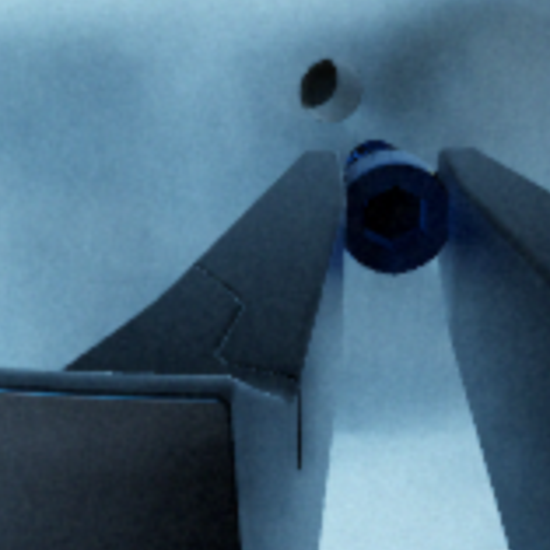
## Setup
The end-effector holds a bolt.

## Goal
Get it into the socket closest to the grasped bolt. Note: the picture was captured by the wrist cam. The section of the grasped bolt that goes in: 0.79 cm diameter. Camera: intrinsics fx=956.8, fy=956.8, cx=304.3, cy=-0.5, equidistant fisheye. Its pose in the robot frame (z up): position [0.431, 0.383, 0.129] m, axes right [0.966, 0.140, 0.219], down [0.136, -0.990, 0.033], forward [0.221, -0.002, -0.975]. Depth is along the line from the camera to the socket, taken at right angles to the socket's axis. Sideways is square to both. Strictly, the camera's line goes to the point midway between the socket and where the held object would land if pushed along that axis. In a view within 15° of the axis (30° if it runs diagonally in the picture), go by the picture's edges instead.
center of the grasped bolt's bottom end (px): (374,168)
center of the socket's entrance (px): (332,90)
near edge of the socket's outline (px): (305,74)
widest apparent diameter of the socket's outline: 64 px
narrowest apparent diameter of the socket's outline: 61 px
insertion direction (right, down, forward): [-0.22, -0.03, 0.98]
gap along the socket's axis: 9 mm
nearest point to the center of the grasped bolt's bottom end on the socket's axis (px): (349,99)
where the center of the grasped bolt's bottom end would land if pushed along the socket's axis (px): (356,155)

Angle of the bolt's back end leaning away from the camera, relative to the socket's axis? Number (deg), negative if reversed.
-11

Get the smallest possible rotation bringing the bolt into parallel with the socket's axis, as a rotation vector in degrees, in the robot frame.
[-1, 12, 0]

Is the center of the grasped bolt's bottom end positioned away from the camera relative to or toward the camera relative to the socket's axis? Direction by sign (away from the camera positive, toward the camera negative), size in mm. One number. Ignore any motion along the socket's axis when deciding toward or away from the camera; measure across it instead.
+8

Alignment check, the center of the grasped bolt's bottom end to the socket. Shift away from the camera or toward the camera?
toward

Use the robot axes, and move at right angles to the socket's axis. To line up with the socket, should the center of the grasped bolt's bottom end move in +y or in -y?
+y

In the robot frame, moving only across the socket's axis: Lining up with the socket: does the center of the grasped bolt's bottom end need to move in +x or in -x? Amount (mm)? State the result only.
-x, 5 mm
